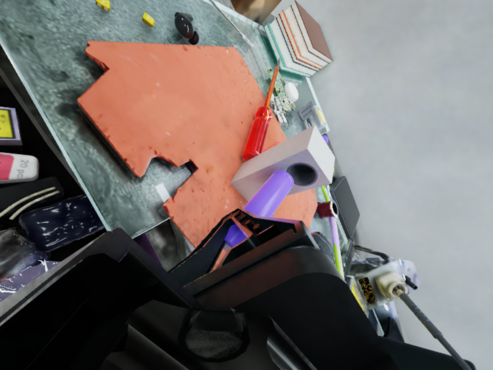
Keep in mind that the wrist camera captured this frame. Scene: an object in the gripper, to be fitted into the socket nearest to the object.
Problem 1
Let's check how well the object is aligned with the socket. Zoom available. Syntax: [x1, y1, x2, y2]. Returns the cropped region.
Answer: [220, 150, 330, 260]
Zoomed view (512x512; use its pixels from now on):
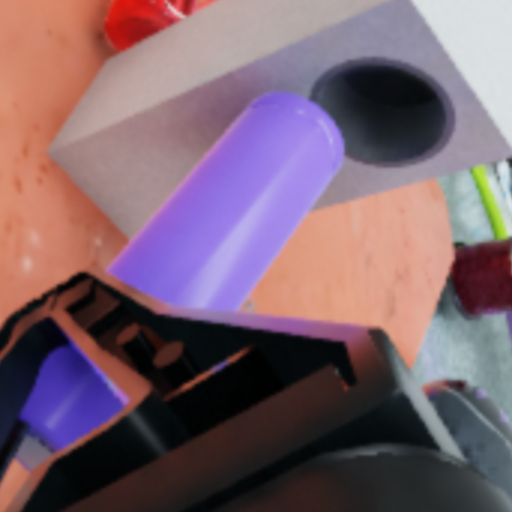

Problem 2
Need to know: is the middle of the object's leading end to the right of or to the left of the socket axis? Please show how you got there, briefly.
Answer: Leading end at [296, 133], socket at [379, 115]
Gap along the axis ≈ 4.3 mm
Pushed straight in, it lands at [302, 116]
Its miss has a component of 71.8 px to the left
Scale that way ≈ 6.2 px/mm
Offset = 71.8 / 6.2 = 11.6 mm
Answer: Left

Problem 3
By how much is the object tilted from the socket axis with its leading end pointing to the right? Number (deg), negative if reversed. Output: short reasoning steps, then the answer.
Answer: Leading end at [296, 133]
50 mm back along its center line: [122, 353]
If it were straight, that would be at [197, 387]
The difference has a component of 83.0 px to the left
At about 7.68 px/mm, that's 83.0 / 7.68 = 10.8 mm
Its tail end leans asin(10.8 / 50) = 12° that way, so its leading end points to the right
Answer: 12

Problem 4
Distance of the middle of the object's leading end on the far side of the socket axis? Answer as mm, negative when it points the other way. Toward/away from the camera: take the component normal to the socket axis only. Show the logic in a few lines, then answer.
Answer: Leading end at [296, 133], socket at [379, 115]
Gap along the axis ≈ 4.3 mm
Pushed straight in, it lands at [302, 116]
Its miss has a component of 24.5 px further from the camera
Scale that way ≈ 4.53 px/mm
Offset = 24.5 / 4.53 = 5.4 mm
Answer: 5.4

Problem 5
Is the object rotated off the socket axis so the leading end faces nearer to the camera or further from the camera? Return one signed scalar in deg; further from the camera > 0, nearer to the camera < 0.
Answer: -1
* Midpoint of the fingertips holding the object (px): [105, 354]
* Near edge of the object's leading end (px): [307, 94]
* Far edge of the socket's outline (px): [362, 157]
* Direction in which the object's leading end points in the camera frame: [0.58, -0.60, 0.55]
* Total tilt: 13°
